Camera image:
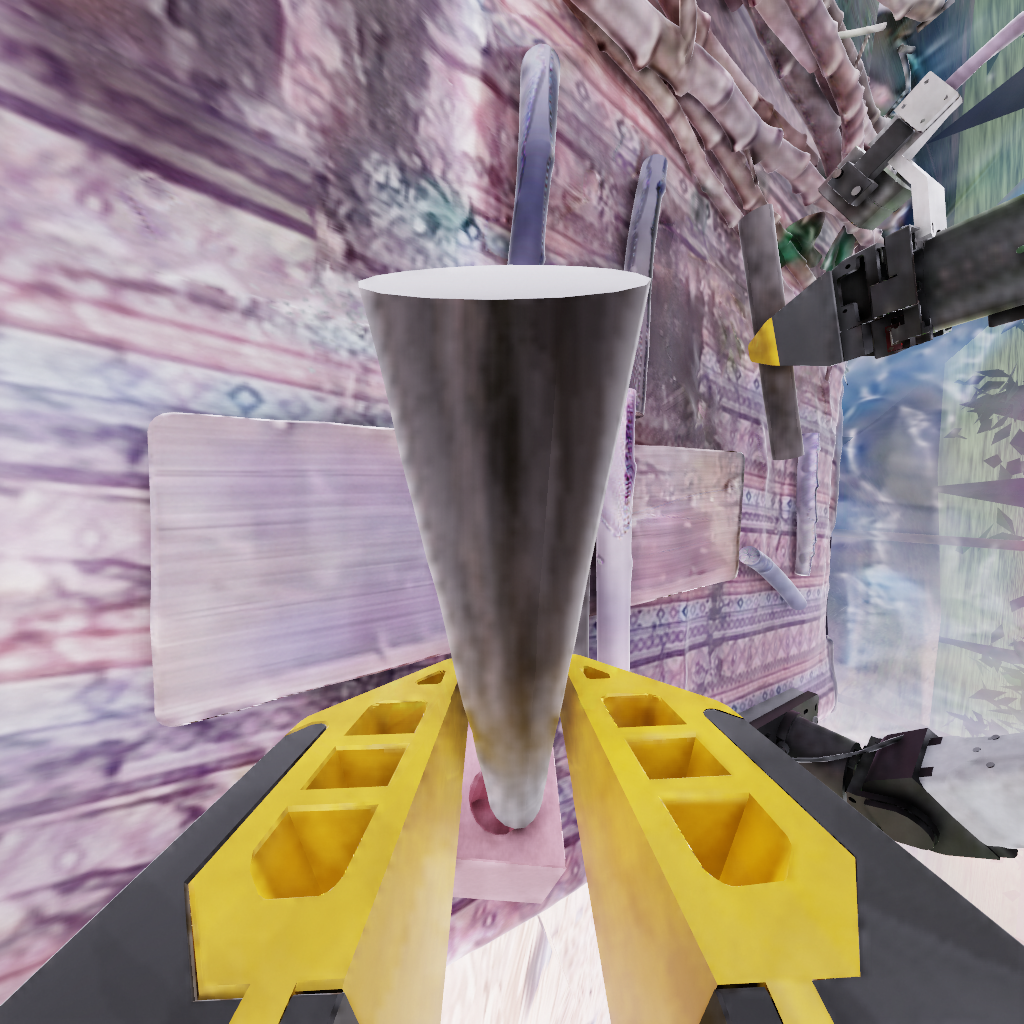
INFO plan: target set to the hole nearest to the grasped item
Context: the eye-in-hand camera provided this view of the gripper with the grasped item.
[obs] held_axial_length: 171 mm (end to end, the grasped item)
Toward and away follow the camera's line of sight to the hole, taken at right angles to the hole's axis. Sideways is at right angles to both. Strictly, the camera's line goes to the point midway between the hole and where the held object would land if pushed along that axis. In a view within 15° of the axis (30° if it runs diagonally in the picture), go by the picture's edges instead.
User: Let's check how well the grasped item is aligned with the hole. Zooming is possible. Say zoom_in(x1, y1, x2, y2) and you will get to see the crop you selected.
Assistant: zoom_in(400, 660, 650, 910)
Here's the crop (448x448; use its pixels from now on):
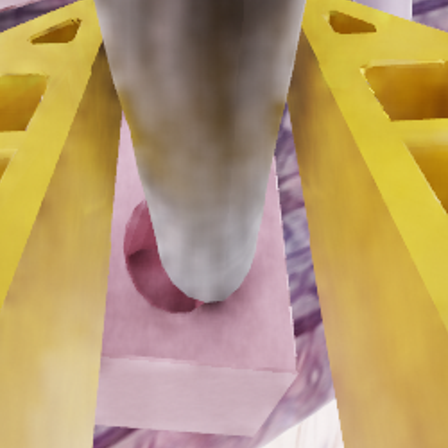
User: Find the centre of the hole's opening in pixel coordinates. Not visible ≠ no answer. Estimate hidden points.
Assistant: (174, 245)
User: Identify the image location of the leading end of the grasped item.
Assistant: (207, 236)
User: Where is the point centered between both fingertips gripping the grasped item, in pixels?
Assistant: (198, 21)
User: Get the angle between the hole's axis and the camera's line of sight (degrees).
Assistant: 26°
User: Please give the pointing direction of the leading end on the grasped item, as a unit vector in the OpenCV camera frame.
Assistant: [0.01, 0.77, 0.64]
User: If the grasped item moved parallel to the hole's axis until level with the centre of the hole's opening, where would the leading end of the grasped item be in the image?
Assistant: (201, 249)
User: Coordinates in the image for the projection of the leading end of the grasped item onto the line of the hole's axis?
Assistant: (180, 232)
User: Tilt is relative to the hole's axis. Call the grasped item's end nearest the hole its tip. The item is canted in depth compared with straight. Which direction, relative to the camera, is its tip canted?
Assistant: Away from the camera
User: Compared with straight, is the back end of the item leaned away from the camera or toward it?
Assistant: Toward the camera
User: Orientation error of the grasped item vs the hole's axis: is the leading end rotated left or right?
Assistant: right
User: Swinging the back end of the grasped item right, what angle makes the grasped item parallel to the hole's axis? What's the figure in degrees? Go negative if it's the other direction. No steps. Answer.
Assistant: 6
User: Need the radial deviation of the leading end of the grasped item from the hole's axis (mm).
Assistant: 6 mm
